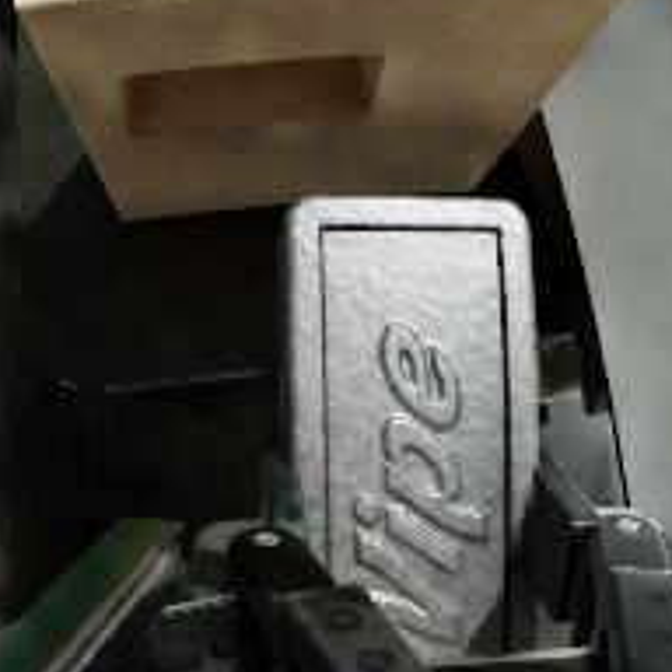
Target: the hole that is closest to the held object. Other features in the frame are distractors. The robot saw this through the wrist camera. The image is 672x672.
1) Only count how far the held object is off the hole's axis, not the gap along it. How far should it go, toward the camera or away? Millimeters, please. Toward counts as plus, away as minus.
+21 mm
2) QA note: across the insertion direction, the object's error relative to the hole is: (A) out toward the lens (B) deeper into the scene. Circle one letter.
B
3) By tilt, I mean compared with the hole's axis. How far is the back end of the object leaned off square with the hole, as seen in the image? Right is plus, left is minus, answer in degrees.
-5°
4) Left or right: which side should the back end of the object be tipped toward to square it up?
Right
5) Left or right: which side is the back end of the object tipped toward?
Left
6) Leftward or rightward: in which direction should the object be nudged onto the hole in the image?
Leftward
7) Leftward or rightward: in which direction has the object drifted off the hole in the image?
Rightward
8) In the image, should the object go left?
Yes
